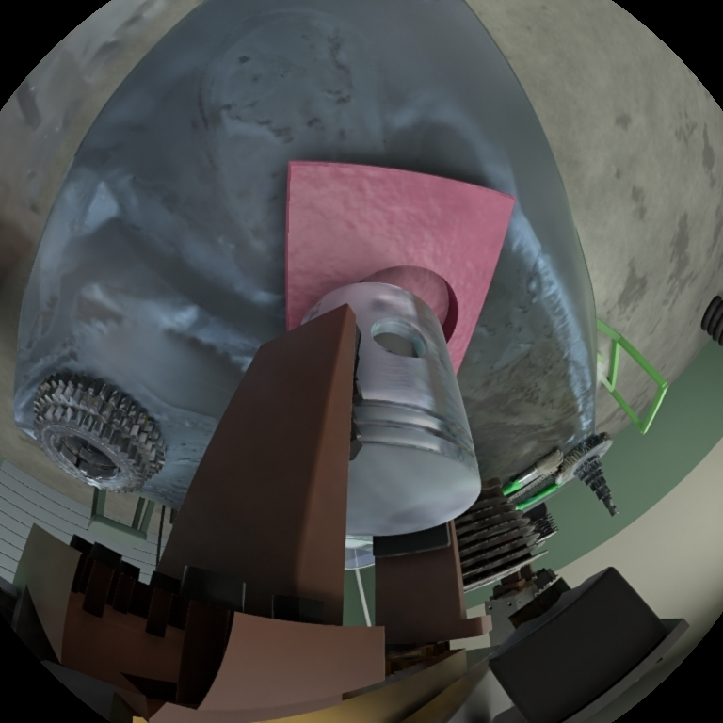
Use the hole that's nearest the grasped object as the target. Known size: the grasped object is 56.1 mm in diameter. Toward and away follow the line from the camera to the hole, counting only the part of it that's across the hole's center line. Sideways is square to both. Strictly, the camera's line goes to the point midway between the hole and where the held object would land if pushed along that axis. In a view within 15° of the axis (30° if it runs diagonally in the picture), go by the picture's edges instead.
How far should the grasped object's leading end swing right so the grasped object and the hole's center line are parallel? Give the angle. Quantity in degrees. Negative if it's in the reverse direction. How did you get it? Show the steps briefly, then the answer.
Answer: Leading end at [370, 349]
50 mm back along its center line: [368, 464]
If it were straight, that would be at [410, 461]
The difference has a component of 38.7 px left
At about 3.68 px/mm, that's 38.7 / 3.68 = 10.5 mm
Its back end leans asin(10.5 / 50) = 12° that way, so its leading end points right
Answer: -12
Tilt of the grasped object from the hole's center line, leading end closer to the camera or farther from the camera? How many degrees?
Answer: farther, 5°
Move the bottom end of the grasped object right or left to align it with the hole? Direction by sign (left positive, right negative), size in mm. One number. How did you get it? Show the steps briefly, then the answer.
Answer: Leading end at [370, 349], hole at [398, 326]
Gap along the axis ≈ 13.9 mm
Pushed straight in, it lands at [363, 329]
Its miss has a component of 32.8 px left
Scale that way ≈ 2.36 px/mm
Offset = 32.8 / 2.36 = 13.9 mm
Answer: -13.9
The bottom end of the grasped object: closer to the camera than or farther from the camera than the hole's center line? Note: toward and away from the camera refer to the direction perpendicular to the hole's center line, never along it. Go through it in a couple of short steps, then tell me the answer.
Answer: Leading end at [370, 349], hole at [398, 326]
Gap along the axis ≈ 13.9 mm
Pushed straight in, it lands at [363, 329]
Its miss has a component of 12.2 px closer to the camera
Scale that way ≈ 1.88 px/mm
Offset = 12.2 / 1.88 = 6.5 mm
Answer: closer
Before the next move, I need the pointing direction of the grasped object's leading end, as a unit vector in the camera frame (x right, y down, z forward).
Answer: [0.04, -0.65, 0.76]
